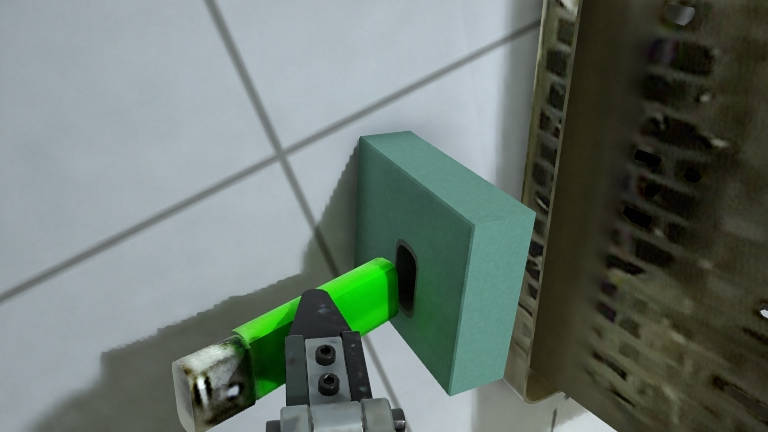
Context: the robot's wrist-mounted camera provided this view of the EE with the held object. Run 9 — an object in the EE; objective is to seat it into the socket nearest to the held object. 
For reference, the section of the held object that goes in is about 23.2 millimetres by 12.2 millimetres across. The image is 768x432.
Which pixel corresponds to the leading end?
(386, 286)
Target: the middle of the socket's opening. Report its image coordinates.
(404, 278)
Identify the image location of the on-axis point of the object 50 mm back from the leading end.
(272, 346)
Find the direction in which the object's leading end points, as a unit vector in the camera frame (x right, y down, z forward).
[0.72, -0.30, 0.62]
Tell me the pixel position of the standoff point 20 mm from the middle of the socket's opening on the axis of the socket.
(355, 290)
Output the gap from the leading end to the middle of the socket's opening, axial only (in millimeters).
6 mm
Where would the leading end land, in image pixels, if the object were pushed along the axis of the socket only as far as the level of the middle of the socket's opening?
(400, 283)
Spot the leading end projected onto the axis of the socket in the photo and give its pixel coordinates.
(391, 282)
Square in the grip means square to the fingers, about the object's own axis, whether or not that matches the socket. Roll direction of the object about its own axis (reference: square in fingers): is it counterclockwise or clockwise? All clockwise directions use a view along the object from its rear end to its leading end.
counterclockwise
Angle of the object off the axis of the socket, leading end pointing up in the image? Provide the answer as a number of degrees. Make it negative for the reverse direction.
11.1
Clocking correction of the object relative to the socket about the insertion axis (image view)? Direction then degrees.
CW 6.5 deg
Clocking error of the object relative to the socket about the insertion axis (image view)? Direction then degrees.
CCW 6.5 deg
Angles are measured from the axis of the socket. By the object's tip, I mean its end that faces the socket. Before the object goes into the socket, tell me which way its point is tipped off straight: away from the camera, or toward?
Away
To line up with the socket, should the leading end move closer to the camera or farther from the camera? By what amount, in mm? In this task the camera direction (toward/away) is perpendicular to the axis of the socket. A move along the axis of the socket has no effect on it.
closer, 5 mm
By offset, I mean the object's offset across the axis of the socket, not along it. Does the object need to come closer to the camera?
Yes.
